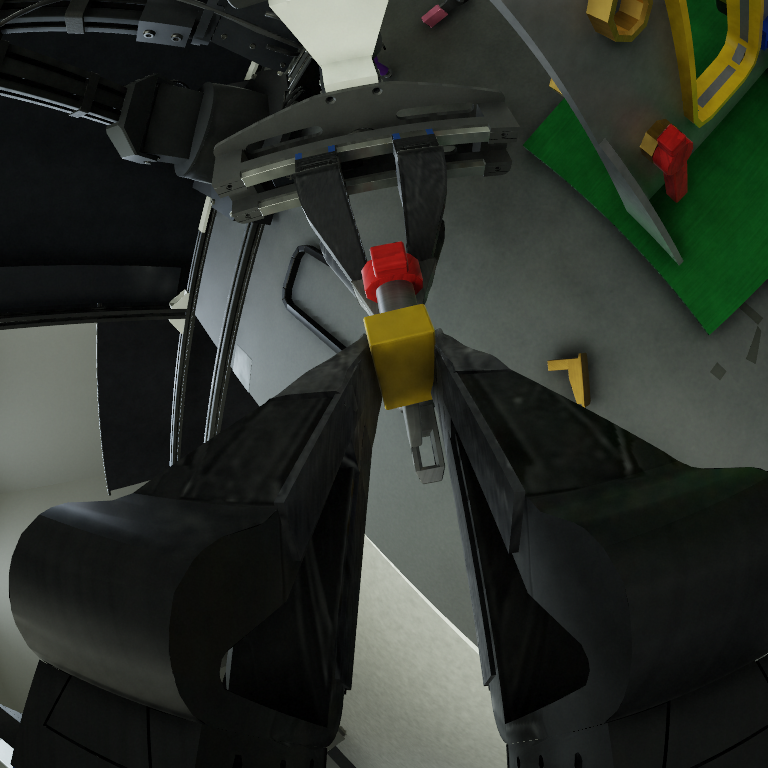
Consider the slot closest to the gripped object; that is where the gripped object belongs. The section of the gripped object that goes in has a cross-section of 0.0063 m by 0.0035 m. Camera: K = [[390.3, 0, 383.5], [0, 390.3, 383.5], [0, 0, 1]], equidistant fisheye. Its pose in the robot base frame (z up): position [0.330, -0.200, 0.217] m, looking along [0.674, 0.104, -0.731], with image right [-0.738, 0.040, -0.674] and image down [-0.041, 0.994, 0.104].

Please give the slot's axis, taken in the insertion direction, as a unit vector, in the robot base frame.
[0.57, 0.36, -0.74]
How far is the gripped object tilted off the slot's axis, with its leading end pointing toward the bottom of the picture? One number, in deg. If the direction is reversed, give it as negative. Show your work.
Leading end at [415, 441]
30 mm back along its center line: [406, 379]
If it were straight, that would be at [412, 424]
The difference has a component of 47.0 px toward the top of the picture
At about 4.61 px/mm, that's 47.0 / 4.61 = 10.2 mm
Its tail end leans asin(10.2 / 30) = 20° that way, so its leading end points toward the bottom of the picture
So: 20
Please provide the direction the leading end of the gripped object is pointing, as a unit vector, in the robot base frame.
[0.43, 0.65, -0.62]
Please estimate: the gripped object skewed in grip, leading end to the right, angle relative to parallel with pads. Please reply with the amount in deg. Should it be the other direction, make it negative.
1
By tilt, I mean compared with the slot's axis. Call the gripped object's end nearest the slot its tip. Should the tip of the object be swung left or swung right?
It should be swung left.
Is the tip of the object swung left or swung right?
It's swung right.
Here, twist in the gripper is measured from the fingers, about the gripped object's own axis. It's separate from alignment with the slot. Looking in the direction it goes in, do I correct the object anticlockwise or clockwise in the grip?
clockwise
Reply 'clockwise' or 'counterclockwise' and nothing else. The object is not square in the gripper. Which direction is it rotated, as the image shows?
counterclockwise
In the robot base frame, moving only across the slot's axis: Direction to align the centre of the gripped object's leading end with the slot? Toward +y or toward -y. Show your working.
Move to the right ≈ 3.2 mm, along [-0.80, 0.00, -0.60]
Move toward the bottom of the picture ≈ 2.2 mm, along [-0.21, 0.93, 0.29]
y: 3.2 × 0.0 + 2.2 × 0.93 = 2.0 mm
So: +y
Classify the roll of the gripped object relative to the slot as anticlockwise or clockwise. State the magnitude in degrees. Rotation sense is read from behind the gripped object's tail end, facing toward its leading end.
4° anticlockwise
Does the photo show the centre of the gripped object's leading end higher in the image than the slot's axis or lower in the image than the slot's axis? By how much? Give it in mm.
2.2 mm higher
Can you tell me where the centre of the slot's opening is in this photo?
[426, 449]
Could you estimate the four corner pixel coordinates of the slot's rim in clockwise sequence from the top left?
[415, 434], [431, 431], [437, 465], [421, 468]
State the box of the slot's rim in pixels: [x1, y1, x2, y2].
[415, 431, 437, 468]
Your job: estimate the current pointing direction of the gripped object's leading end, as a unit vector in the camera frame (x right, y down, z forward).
[0.13, 0.57, 0.81]
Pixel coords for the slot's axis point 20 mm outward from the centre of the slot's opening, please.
[427, 442]
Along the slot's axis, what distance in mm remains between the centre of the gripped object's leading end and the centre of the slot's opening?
Can't tell exactly when looking along the axis: about 0 to 5 mm. A look from the side would settle it.
